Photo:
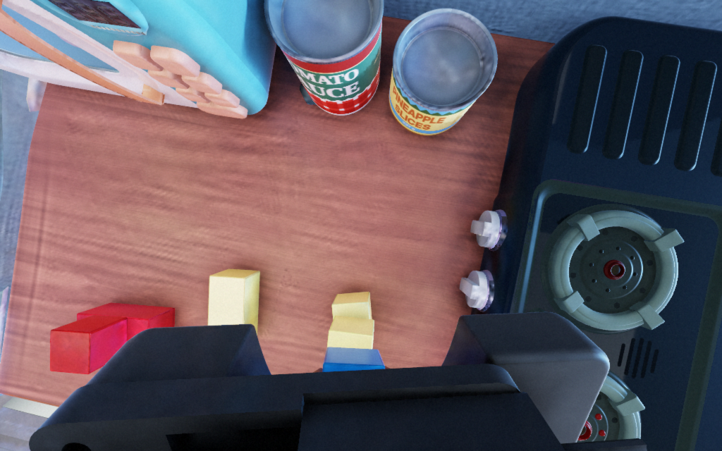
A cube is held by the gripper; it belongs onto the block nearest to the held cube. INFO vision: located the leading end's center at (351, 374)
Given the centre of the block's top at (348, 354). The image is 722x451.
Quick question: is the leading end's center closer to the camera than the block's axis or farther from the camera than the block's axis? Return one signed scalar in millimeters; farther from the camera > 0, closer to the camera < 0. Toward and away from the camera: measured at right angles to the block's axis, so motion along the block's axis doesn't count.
-4
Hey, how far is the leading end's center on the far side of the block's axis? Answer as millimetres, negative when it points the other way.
-4
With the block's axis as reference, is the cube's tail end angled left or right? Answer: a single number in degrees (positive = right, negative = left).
4
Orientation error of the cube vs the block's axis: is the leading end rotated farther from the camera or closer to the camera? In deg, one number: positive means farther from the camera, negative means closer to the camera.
12
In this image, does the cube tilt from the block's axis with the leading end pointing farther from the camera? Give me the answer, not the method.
yes
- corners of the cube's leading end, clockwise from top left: (326, 346), (378, 348), (376, 403), (322, 401)
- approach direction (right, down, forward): [0.05, -0.03, 1.00]
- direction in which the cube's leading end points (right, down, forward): [-0.06, 0.17, 0.98]
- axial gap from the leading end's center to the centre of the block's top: 29 mm
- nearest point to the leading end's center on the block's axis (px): (344, 380)
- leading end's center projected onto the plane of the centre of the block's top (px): (354, 349)
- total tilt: 13°
